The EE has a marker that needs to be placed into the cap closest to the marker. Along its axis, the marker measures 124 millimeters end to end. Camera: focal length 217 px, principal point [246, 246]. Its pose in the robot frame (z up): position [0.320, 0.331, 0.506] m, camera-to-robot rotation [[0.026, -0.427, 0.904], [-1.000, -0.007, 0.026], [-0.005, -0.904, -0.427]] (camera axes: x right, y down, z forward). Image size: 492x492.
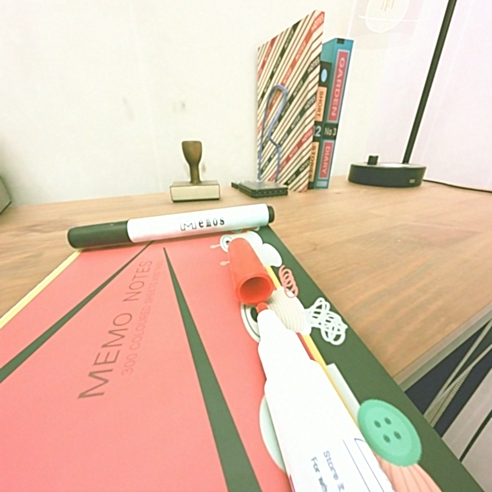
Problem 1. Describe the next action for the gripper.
Tilt the marker's tail end 3 degrees farther from the camera, pivoting on its leading end. Shift the marker 4 mm closer to the camera. Then push it straight in.

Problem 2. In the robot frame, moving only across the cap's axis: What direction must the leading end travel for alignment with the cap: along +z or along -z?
+z

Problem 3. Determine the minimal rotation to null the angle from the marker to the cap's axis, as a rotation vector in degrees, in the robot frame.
[1, -4, 0]

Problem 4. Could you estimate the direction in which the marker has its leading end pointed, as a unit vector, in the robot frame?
[0.97, 0.23, -0.03]

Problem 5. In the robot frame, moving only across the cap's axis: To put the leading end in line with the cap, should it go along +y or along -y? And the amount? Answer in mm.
1 mm +y

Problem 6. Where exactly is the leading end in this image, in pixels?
[261, 306]

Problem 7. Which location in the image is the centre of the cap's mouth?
[255, 289]

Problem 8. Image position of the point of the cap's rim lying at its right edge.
[270, 283]

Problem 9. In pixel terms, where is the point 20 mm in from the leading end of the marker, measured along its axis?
[280, 351]

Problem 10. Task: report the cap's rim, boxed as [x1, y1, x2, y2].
[239, 276, 270, 302]

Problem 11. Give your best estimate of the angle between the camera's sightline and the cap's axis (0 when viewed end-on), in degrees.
41

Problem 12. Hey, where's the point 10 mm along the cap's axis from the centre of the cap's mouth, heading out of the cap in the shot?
[262, 308]

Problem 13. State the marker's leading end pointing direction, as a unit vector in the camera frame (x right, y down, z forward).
[-0.21, -0.39, 0.90]

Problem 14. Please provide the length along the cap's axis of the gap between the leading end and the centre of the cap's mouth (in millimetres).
5

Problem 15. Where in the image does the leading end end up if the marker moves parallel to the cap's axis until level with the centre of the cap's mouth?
[257, 296]

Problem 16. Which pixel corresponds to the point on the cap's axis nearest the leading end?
[258, 298]
